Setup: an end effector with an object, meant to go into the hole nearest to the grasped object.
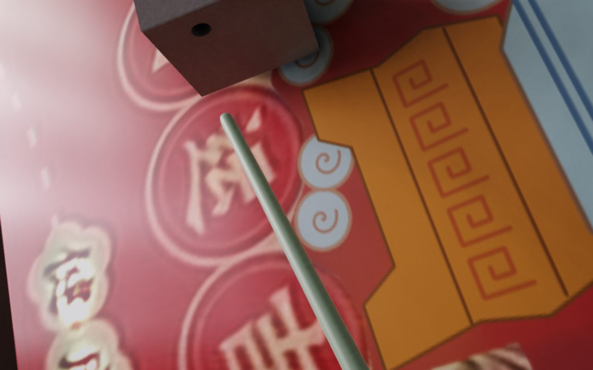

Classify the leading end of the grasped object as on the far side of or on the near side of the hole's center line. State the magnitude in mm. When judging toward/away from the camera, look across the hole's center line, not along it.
Near side, 4 mm
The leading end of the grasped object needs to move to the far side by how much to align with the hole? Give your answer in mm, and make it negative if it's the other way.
4
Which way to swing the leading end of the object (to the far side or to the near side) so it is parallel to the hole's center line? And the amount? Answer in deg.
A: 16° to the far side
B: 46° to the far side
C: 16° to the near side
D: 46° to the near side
C
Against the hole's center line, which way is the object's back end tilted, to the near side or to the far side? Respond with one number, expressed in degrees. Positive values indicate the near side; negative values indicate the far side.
16
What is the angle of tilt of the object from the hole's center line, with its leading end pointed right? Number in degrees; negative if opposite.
-9
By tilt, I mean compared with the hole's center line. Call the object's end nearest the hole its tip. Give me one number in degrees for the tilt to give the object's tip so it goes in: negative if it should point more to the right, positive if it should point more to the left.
-9°
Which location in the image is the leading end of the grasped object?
[224, 115]
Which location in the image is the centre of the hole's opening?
[201, 30]
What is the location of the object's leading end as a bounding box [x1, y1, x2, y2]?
[218, 110, 230, 120]
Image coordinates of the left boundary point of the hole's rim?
[190, 32]
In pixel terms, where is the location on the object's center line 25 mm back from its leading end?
[256, 176]
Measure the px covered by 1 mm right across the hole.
3.1
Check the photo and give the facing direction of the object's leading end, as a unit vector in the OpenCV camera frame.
[-0.42, -0.73, 0.54]
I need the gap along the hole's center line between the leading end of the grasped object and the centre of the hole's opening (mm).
34 mm
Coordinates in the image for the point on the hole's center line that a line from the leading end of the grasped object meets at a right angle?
[226, 120]
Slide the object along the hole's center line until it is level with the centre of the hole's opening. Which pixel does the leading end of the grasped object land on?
[198, 23]
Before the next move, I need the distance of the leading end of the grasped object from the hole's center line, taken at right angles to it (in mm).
4 mm
